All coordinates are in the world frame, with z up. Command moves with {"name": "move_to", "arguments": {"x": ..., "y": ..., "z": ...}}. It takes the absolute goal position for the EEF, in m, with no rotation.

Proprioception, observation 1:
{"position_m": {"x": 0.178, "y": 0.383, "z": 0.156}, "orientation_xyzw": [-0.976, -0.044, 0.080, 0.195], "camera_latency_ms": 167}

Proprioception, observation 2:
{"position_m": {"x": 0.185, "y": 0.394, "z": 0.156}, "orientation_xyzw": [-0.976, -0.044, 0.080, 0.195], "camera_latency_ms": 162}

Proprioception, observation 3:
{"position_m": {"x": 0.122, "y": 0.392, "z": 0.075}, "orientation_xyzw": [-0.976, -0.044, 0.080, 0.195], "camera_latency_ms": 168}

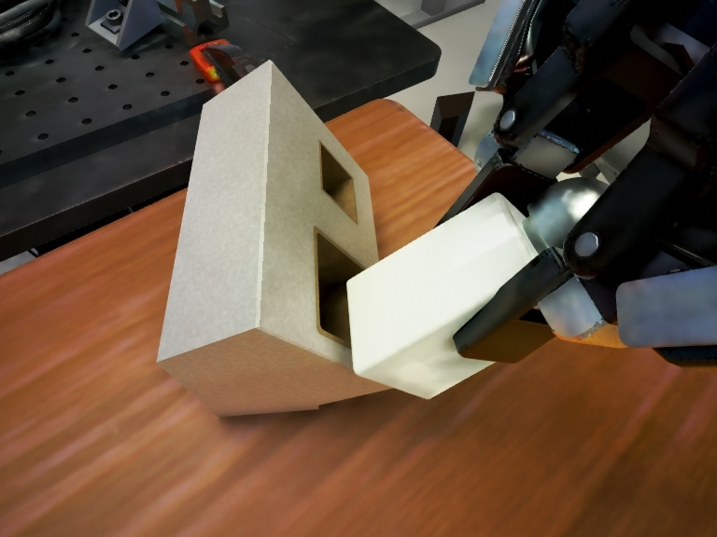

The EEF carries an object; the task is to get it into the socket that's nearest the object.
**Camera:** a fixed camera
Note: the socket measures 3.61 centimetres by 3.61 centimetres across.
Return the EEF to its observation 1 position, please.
{"name": "move_to", "arguments": {"x": 0.178, "y": 0.383, "z": 0.156}}
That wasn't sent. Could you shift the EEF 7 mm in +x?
{"name": "move_to", "arguments": {"x": 0.129, "y": 0.392, "z": 0.075}}
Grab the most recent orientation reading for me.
[-0.976, -0.044, 0.080, 0.195]
